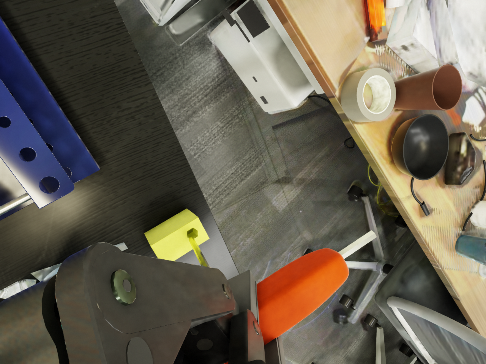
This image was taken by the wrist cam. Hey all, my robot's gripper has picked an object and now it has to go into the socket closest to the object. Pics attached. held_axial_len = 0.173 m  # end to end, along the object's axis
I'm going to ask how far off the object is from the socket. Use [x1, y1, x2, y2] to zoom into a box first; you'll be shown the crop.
[140, 190, 240, 290]
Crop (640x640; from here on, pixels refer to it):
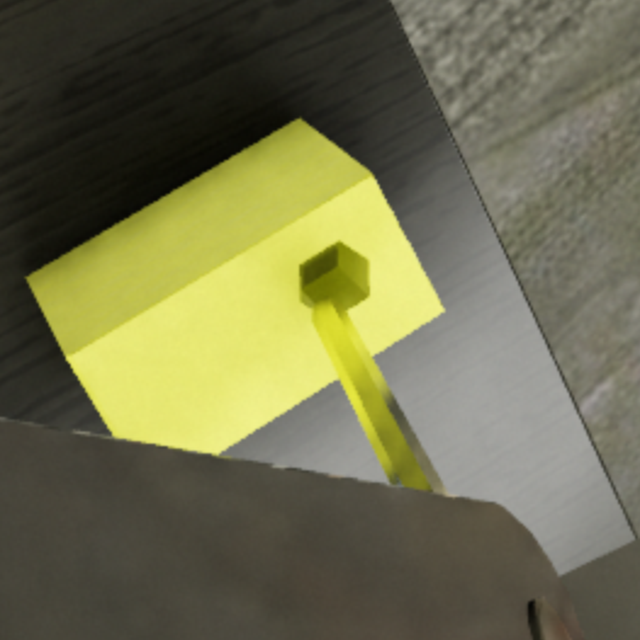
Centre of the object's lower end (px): (326, 311)
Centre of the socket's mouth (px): (334, 280)
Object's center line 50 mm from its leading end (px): (395, 397)
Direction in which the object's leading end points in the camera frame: [-0.31, -0.03, 0.95]
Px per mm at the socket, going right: 7.2
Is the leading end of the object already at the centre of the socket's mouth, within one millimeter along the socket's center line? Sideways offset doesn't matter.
Yes
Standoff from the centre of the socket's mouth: 0.8 mm
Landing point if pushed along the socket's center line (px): (324, 310)
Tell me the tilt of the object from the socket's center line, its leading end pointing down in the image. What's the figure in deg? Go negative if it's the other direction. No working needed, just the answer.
5.3
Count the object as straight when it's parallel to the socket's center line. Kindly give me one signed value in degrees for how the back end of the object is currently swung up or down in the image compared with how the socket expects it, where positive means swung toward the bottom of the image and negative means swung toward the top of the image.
-5.3°
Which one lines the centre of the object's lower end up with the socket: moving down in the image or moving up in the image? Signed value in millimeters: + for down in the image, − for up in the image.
-3.9
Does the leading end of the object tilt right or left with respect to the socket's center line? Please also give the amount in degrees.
Right, 5.8 deg
